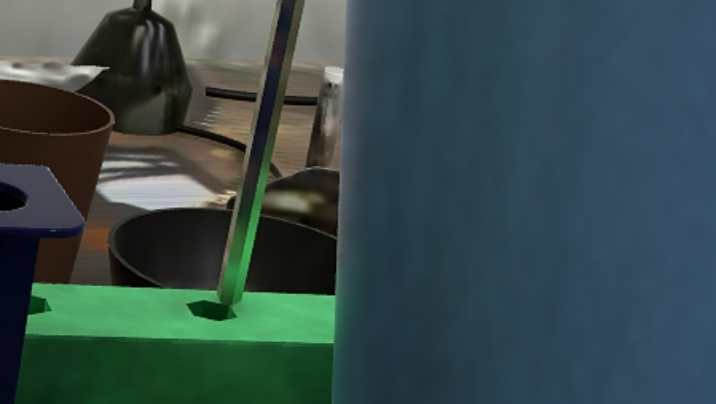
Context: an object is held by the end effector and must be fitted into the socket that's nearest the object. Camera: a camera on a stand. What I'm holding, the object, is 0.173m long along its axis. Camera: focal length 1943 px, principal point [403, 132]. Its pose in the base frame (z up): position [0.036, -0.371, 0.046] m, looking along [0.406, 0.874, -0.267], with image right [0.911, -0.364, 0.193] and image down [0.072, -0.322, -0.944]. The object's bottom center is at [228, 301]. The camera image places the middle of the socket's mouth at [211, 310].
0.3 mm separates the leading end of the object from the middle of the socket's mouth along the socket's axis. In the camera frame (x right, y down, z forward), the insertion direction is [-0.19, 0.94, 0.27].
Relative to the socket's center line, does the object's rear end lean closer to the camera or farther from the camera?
closer
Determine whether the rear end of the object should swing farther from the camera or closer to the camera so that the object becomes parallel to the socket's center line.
farther
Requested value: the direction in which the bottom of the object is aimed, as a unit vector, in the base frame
[0.02, 0.06, -1.00]
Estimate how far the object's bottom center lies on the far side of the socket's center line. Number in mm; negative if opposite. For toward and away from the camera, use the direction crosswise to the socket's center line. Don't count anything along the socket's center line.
5.0
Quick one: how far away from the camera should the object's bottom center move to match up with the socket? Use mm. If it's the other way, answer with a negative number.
-5.0
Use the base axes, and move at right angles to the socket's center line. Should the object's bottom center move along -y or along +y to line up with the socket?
-y
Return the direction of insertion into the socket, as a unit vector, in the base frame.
[0.00, 0.00, -1.00]
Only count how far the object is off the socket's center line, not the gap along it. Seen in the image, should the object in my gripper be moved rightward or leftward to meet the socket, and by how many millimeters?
Leftward, 2.5 mm
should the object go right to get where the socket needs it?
no
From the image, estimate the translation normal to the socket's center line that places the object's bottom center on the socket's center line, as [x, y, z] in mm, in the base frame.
[-4.1, -3.8, 0.0]
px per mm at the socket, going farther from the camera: 2.1
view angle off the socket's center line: 68 degrees
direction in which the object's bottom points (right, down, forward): [-0.20, 0.92, 0.33]
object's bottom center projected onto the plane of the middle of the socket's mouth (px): [227, 302]
